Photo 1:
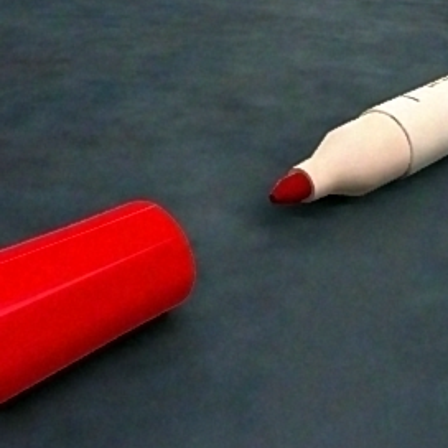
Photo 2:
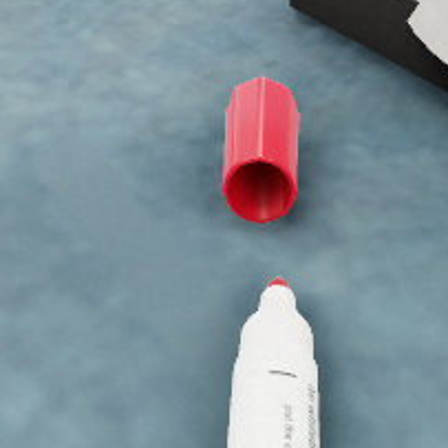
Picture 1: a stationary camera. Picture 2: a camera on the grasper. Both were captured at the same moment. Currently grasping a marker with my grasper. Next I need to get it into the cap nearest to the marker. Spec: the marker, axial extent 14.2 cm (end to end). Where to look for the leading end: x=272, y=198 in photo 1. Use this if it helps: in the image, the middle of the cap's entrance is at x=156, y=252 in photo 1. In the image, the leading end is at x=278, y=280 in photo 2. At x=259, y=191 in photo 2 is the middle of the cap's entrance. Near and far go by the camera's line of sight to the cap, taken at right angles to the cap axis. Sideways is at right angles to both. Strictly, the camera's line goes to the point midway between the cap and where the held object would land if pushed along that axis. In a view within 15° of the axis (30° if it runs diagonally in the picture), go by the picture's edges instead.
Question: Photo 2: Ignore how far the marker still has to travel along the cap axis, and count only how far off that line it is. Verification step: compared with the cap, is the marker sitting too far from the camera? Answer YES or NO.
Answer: YES
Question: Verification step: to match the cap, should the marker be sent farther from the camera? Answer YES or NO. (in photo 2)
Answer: NO
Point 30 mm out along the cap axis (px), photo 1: x=319, y=178
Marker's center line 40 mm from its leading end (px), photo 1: x=431, y=122
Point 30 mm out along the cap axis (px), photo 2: x=256, y=284
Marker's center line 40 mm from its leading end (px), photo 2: x=273, y=431
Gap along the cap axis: 24 mm
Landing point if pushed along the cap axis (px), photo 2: x=279, y=206
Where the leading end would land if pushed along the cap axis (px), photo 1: x=135, y=261
